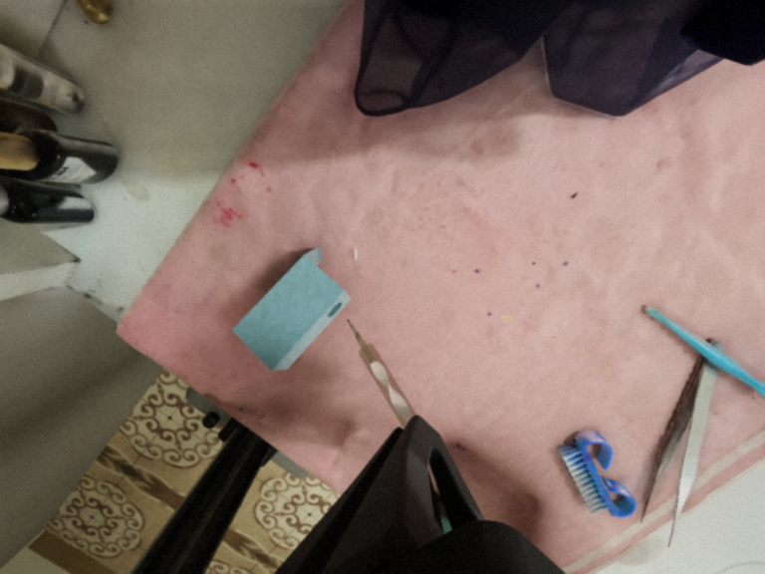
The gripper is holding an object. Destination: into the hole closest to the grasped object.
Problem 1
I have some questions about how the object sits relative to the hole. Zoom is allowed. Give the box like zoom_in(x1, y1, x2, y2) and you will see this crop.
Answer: zoom_in(330, 290, 440, 400)
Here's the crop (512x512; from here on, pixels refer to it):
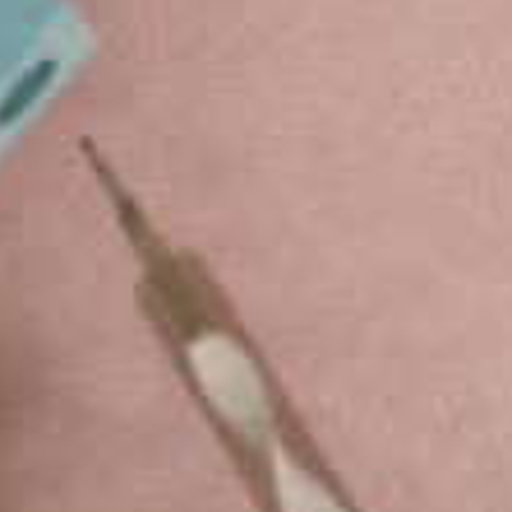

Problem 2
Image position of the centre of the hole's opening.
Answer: [24, 93]

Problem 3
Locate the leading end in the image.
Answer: [83, 138]

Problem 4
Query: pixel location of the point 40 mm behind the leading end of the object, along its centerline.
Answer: [289, 477]

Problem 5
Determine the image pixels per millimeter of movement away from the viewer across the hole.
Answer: 2.6

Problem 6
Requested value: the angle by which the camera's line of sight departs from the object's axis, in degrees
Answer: 67.2°

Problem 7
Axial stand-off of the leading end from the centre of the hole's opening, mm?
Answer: 8 mm

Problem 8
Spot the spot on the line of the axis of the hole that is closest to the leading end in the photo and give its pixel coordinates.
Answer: [79, 143]

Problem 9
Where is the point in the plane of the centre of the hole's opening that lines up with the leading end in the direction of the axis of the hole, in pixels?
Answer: [28, 87]

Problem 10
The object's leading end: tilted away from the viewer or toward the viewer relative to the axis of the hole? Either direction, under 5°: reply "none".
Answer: away

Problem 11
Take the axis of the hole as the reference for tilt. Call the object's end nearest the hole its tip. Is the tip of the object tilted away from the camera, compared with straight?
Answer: Yes

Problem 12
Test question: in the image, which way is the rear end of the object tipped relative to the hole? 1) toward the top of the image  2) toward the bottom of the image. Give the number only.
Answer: 2

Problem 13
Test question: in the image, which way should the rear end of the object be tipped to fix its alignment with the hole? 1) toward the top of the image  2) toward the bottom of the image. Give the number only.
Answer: 1
